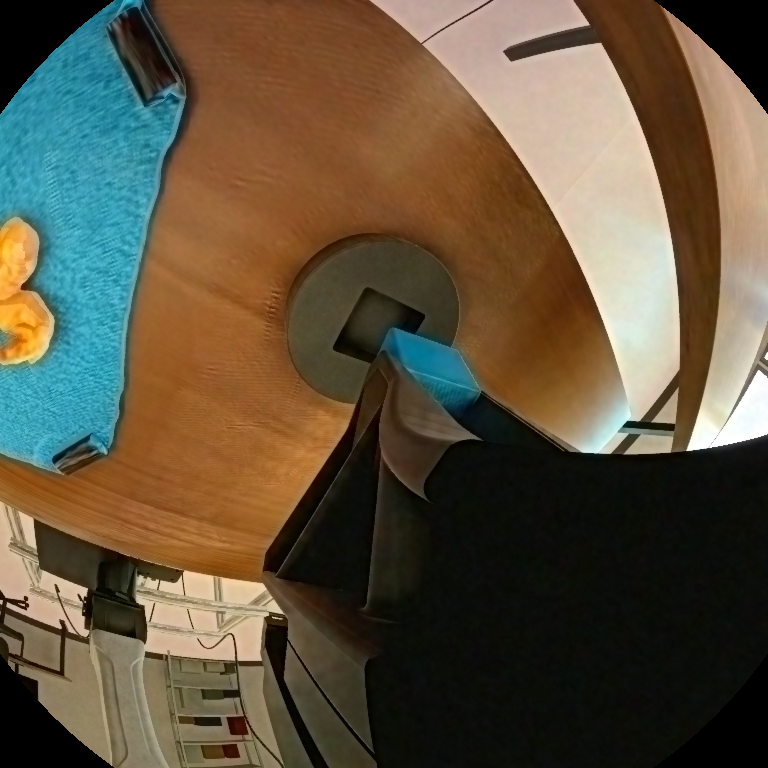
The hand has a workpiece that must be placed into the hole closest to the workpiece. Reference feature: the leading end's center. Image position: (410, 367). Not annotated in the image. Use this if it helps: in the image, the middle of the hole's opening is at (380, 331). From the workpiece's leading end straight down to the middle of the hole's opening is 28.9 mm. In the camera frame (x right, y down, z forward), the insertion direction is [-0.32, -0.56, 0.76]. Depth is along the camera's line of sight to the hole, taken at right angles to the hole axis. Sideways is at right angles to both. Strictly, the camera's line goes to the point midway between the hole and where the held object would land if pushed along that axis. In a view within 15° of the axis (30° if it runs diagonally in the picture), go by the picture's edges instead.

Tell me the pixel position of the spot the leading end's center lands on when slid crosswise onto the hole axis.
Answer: (403, 363)
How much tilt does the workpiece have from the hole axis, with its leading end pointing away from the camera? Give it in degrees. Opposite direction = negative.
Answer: +8
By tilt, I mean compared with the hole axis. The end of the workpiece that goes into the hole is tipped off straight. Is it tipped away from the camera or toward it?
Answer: away
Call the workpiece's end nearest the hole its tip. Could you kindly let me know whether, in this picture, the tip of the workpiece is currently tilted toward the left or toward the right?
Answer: The tip is tilted toward the right.
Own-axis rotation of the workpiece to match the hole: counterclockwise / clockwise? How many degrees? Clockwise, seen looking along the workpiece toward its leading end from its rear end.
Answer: clockwise, 8 deg
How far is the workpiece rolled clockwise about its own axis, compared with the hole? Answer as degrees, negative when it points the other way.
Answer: -8
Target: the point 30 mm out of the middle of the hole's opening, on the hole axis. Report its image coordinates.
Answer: (404, 365)
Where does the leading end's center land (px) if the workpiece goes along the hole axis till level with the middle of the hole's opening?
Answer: (386, 335)
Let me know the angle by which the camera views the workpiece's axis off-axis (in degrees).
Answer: 33 deg
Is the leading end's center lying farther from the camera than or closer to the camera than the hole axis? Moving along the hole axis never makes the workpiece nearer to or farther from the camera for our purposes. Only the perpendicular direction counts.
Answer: farther
